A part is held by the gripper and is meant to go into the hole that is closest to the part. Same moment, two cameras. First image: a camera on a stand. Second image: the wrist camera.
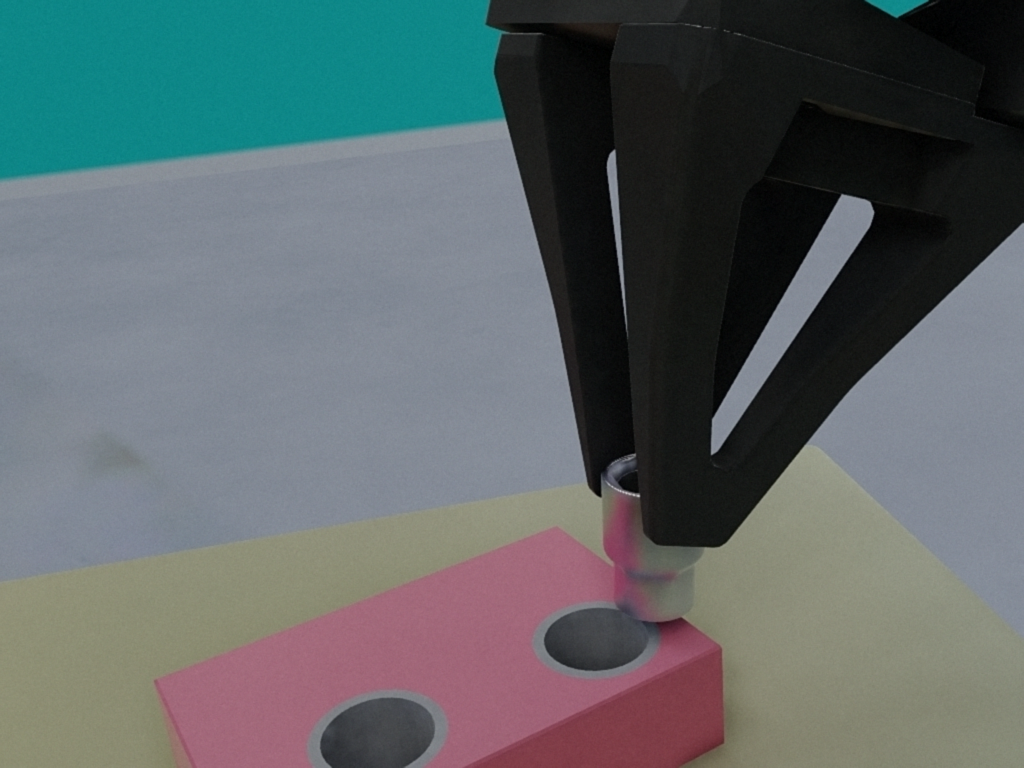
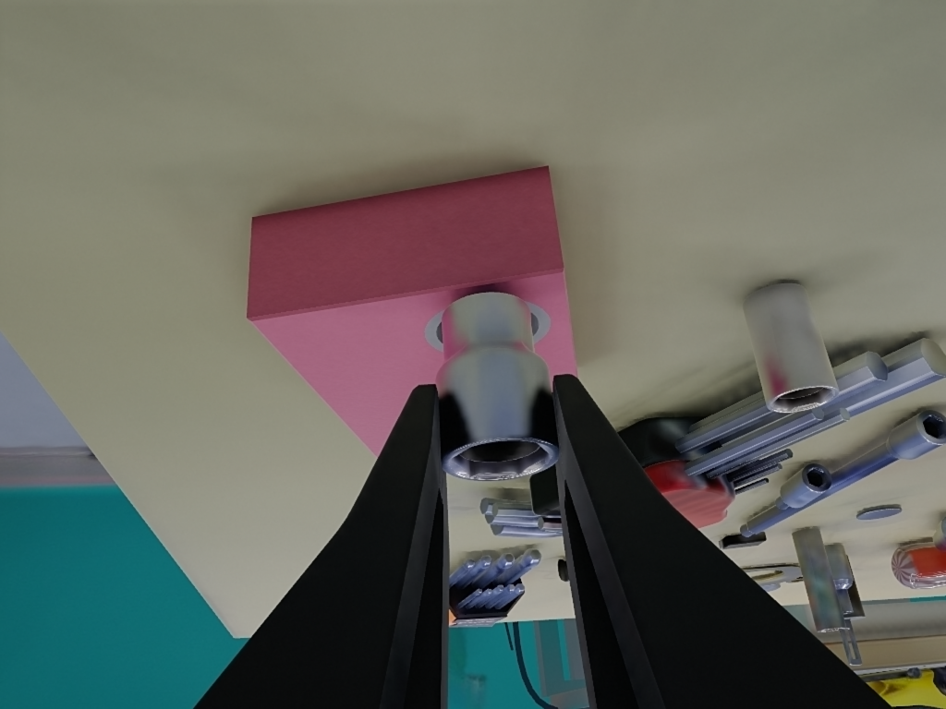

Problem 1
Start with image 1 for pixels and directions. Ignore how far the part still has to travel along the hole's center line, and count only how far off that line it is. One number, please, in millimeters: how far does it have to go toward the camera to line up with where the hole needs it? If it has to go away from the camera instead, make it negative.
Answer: +6 mm

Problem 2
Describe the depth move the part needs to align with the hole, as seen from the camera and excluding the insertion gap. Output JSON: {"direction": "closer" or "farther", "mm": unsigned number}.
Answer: {"direction": "closer", "mm": 6}

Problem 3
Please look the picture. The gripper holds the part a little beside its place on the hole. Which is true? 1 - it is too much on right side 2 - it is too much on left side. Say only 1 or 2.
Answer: 1

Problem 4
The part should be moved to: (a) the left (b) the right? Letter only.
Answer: a

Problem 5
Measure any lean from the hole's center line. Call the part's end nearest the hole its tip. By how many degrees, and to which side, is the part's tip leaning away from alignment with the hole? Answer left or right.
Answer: 2 degrees, left

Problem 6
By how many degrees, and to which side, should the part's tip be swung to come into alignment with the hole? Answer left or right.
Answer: 2 degrees, right

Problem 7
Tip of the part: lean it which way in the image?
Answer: Right
